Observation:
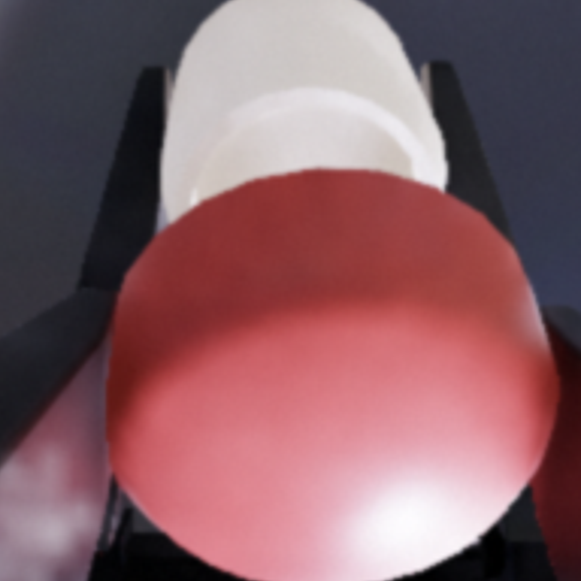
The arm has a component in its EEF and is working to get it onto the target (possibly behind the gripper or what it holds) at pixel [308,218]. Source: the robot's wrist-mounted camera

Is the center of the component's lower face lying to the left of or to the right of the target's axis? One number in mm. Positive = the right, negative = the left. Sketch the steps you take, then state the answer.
Leading end at (324, 346), target at (308, 218)
Gap along the axis ≈ 34.3 mm
Pushed straight on, it lands at (310, 219)
Its miss has a component of 1.3 px to the right
Scale that way ≈ 7.92 px/mm
Offset = 1.3 / 7.92 = 0.2 mm
=> 0.2
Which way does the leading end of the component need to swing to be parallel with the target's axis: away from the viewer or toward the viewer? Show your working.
If it were straight, the component would be seen about 28° from end-on
It's seen about 42° from end-on
Its tail end leans 42 - 28 = 14° away from the viewer, so its leading end points toward the viewer
=> away
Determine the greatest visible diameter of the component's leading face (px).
424 px
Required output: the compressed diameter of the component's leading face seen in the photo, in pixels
316 px
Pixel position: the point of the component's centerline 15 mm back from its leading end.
(334, 459)
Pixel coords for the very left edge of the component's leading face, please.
(114, 366)
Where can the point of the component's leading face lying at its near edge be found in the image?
(303, 168)
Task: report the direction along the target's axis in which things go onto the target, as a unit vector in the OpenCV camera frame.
[0.04, -0.34, 0.94]
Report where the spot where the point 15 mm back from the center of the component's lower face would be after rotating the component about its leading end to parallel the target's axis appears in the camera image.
(333, 426)
